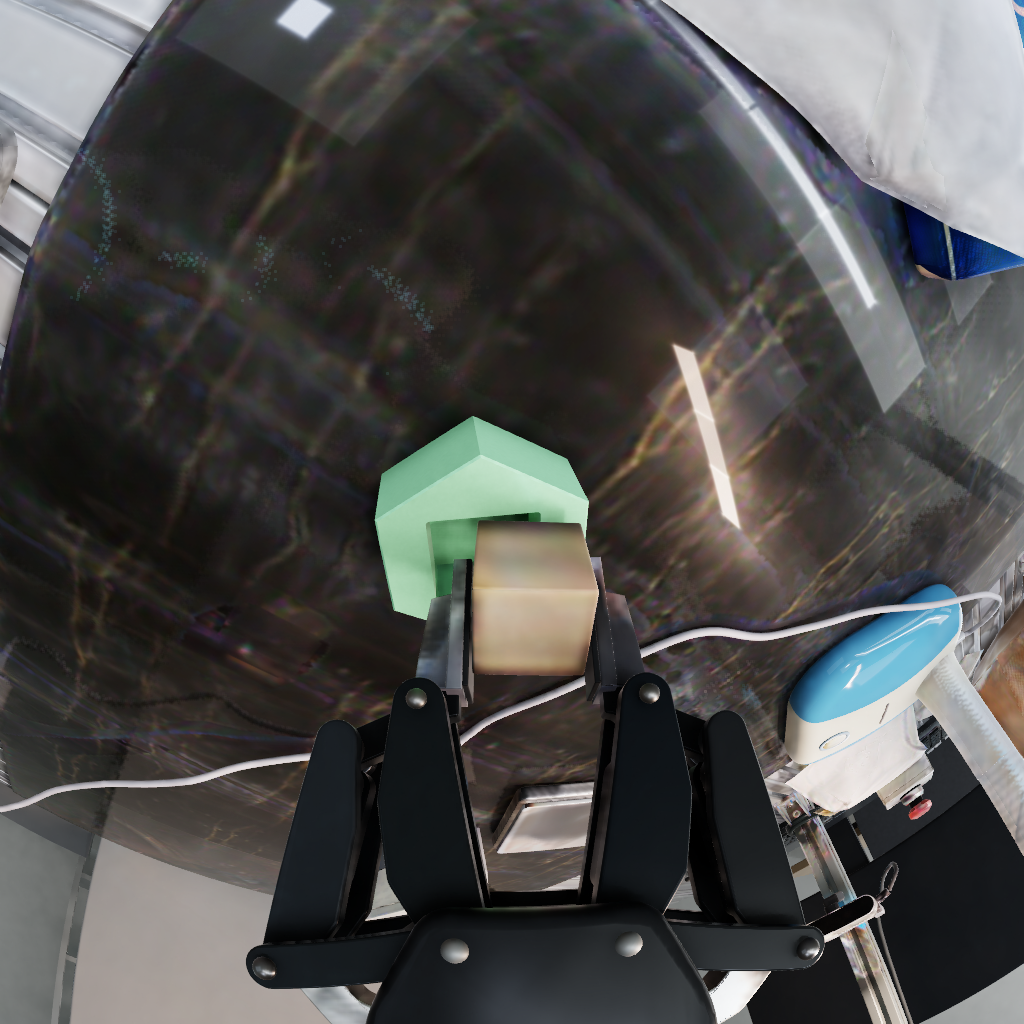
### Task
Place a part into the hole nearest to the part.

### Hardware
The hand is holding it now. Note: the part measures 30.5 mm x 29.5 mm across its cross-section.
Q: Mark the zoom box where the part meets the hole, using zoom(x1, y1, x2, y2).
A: zoom(350, 410, 700, 760)
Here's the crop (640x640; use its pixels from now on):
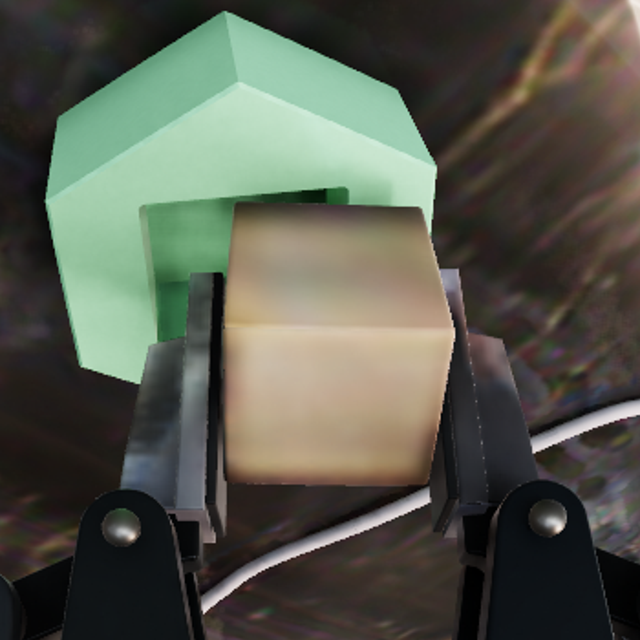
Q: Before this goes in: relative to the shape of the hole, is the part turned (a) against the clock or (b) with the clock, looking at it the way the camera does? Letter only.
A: b
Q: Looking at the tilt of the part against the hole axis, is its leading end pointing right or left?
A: right
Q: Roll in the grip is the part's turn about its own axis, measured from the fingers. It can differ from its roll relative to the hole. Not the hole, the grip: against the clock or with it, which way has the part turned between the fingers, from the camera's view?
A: with
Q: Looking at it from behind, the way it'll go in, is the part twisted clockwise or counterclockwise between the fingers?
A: clockwise
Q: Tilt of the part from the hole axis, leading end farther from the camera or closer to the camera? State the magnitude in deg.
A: farther, 7°
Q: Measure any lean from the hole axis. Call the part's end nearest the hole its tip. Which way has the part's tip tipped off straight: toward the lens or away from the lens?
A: Away from the lens, by 7°.
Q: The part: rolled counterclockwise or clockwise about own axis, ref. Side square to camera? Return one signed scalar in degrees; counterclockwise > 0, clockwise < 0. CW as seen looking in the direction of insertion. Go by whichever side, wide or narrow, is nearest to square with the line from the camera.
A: -7
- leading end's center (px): (323, 278)
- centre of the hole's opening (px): (248, 275)
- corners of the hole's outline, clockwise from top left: (137, 204), (349, 186), (344, 336), (158, 354)
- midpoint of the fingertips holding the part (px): (324, 308)
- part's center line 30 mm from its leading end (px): (331, 396)
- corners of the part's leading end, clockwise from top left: (233, 198), (423, 204), (404, 349), (232, 345)
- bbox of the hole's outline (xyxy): [137, 186, 349, 354]
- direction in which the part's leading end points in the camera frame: [-0.01, -0.47, 0.88]
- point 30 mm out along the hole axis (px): (269, 404)
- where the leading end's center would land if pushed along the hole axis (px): (320, 266)
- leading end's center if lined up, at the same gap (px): (250, 288)
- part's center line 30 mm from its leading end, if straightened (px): (358, 409)
